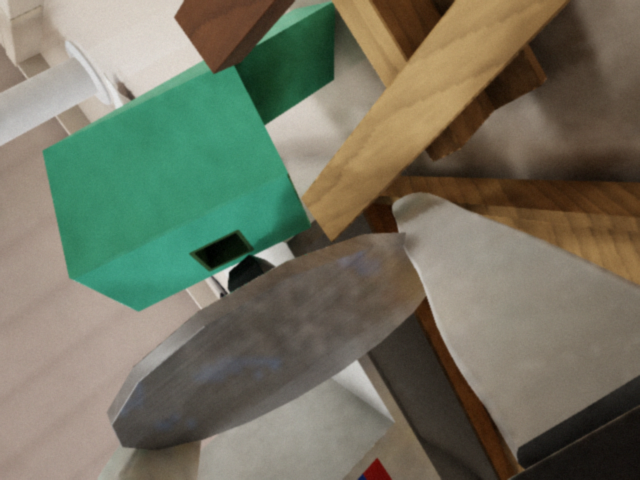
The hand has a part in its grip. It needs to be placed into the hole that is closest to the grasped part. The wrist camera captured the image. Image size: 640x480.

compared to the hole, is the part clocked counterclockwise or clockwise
counterclockwise
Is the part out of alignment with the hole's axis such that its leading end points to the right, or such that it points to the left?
left
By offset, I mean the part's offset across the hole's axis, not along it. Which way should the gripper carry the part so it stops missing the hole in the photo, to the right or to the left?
It should carry it to the left.
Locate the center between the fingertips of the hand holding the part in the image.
[293, 314]
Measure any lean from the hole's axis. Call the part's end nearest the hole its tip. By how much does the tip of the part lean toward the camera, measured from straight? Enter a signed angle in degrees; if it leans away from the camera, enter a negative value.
-2°
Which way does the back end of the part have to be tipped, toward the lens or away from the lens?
Away from the lens
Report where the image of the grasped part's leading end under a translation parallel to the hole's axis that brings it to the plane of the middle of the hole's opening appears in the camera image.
[242, 254]
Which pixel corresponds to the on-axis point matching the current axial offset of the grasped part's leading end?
[227, 262]
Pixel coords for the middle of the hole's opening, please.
[223, 251]
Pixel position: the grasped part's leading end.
[247, 265]
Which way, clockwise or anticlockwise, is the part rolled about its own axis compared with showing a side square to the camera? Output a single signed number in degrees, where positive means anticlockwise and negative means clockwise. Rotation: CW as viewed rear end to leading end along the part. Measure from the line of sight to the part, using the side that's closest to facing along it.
26
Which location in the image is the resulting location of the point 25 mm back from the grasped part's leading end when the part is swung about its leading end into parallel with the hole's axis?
[285, 358]
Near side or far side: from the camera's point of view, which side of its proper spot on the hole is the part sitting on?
Far side
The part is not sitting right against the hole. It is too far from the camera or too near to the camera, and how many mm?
Too far from the camera, by 5.0 mm.
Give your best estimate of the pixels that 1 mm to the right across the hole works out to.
4.3
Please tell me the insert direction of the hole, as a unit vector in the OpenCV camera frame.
[-0.41, -0.81, 0.43]
